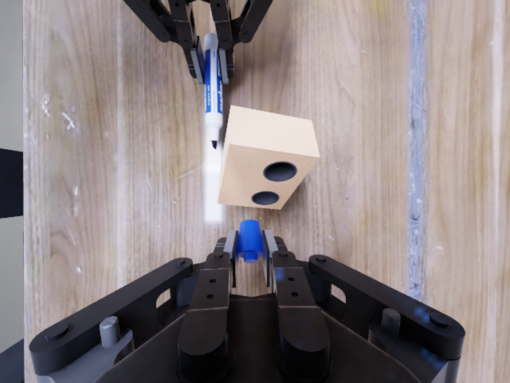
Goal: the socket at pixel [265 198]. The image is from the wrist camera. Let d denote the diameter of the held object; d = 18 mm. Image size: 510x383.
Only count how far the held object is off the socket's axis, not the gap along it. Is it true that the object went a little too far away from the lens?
No
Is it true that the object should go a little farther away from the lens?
Yes
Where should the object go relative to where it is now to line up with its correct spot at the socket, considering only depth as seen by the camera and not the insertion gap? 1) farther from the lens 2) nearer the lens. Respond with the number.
1
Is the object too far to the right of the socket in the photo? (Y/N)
N
